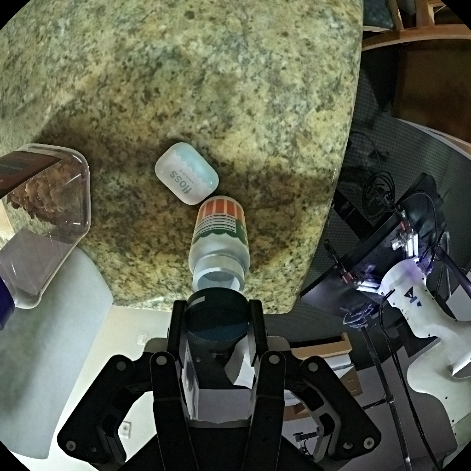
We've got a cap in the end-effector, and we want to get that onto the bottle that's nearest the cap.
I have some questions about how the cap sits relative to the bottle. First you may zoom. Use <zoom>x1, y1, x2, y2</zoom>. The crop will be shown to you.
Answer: <zoom>140, 240, 260, 360</zoom>
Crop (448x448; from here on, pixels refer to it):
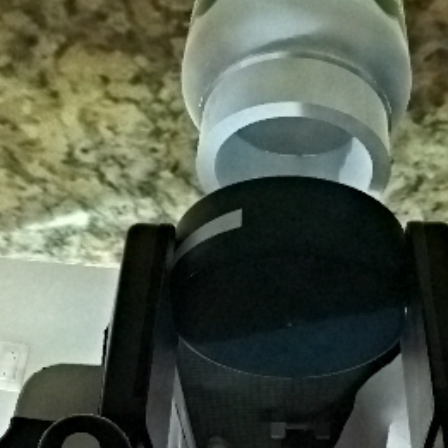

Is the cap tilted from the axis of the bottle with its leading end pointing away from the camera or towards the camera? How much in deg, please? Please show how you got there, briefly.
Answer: Leading end at (289, 253)
10 mm back along its center line: (289, 300)
If it were straight, that would be at (289, 302)
The difference has a component of 1.3 px towards the camera
At about 3.18 px/mm, that's 1.3 / 3.18 = 0.4 mm
Its back end leans asin(0.4 / 10) = 2° that way, so its leading end points away from the camera
Answer: away, 2°

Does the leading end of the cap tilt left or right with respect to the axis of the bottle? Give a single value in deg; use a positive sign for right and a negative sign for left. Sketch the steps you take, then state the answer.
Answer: Leading end at (289, 253)
10 mm back along its center line: (289, 300)
If it were straight, that would be at (289, 302)
The difference has a component of 0.7 px right
At about 6.12 px/mm, that's 0.7 / 6.12 = 0.1 mm
Its back end leans asin(0.1 / 10) = 1° that way, so its leading end points left
Answer: -1

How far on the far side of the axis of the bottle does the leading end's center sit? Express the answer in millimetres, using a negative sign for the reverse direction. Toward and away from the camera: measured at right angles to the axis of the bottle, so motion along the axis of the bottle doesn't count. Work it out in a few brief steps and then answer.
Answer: Leading end at (289, 253), bottle at (293, 172)
Gap along the axis ≈ 22.9 mm
Pushed straight on, it lands at (291, 156)
Its miss has a component of 15.9 px towards the camera
Scale that way ≈ 3.43 px/mm
Offset = 15.9 / 3.43 = 4.6 mm
Answer: -4.6
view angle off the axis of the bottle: 49°
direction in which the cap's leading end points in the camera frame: [-0.06, -0.54, 0.84]
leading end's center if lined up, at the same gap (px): (292, 268)
